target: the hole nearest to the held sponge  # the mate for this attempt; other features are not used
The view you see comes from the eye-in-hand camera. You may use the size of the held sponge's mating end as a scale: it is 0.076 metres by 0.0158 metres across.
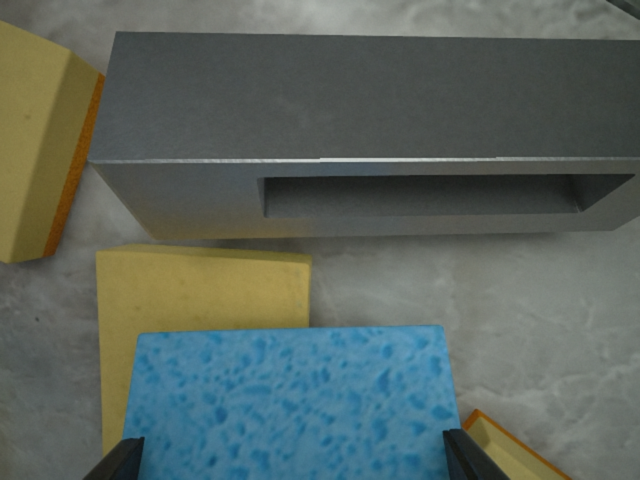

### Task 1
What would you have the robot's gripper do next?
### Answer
Move the held sponge 37 mm right and 26 mm closer to the camera. Then slide it straight in.
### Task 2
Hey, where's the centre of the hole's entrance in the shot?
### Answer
(439, 197)
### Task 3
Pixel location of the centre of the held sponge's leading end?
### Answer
(294, 329)
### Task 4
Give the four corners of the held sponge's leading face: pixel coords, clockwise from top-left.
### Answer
(137, 327), (442, 319), (424, 331), (158, 339)
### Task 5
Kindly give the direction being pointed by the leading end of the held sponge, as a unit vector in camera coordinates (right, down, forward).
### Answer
[-0.04, -0.91, 0.40]
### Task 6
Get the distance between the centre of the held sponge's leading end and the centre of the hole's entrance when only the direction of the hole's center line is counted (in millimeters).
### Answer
21
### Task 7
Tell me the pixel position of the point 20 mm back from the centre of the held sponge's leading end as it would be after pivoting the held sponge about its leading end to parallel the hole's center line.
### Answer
(296, 411)
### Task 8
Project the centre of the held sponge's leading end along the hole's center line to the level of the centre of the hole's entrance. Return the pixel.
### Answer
(292, 254)
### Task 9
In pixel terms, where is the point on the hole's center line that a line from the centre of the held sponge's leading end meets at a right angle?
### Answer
(457, 292)
